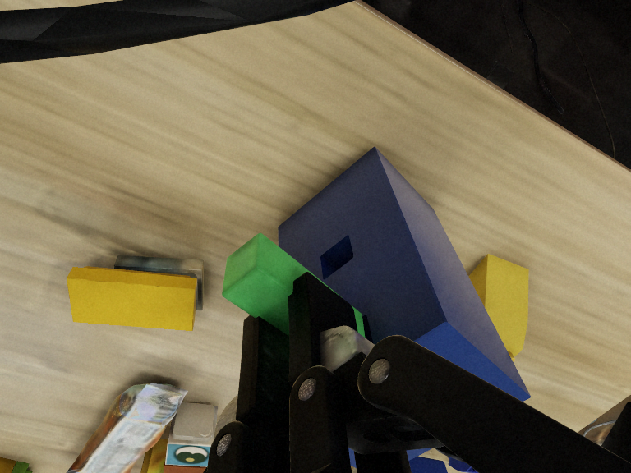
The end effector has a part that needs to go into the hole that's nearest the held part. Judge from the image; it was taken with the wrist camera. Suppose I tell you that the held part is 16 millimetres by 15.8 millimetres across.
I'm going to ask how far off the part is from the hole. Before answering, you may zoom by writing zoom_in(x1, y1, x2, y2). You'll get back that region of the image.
zoom_in(200, 210, 440, 450)
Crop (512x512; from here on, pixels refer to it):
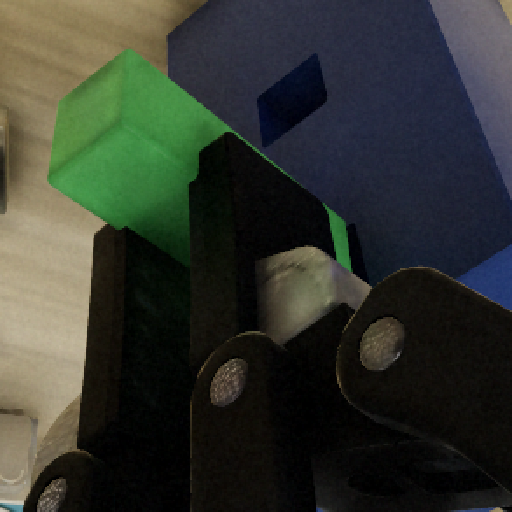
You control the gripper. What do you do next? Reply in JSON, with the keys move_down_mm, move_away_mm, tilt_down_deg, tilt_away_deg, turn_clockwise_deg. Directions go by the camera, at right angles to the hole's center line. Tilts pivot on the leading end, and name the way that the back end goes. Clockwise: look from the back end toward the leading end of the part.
{"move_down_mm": -0.1, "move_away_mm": 0.4, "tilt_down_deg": 0, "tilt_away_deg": 0, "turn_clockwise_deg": -5}
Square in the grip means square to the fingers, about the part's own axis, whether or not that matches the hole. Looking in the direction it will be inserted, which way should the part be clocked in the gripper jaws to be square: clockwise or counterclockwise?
Counterclockwise
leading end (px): [315, 280]
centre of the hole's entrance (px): [323, 285]
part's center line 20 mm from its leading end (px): [229, 218]
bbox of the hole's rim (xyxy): [278, 221, 372, 353]
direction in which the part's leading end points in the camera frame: [0.67, 0.57, 0.47]
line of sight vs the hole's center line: 51°
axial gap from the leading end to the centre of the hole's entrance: 2.2 mm
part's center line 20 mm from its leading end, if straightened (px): [229, 218]
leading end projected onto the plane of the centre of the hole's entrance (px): [324, 287]
